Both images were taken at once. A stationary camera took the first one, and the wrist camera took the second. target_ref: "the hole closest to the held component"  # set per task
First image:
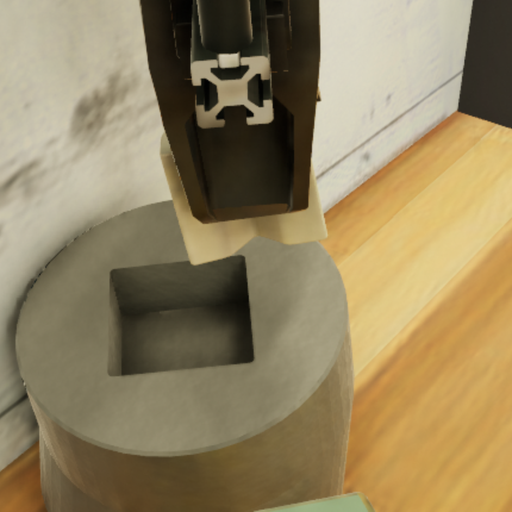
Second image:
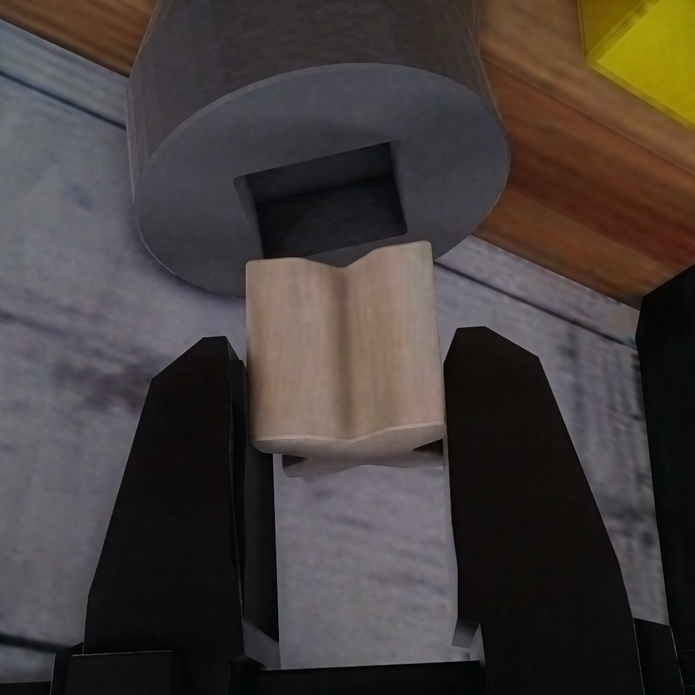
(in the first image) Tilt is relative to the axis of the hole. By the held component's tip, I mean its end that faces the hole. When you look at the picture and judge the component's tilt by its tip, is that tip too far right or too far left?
The tip is too far right.
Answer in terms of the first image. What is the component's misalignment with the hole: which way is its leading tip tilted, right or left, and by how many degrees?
Right, 4 degrees
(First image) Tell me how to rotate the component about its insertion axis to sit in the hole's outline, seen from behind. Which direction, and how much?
Clockwise, 3 degrees
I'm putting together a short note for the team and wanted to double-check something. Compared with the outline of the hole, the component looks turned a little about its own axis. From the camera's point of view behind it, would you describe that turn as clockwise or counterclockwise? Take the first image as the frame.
Counterclockwise
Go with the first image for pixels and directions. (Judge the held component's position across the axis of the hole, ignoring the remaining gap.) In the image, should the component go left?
Yes
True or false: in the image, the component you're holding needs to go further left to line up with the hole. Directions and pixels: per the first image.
True
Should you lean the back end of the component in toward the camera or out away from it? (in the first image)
toward
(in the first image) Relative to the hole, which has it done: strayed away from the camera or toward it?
toward
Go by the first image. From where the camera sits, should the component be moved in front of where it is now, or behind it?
behind
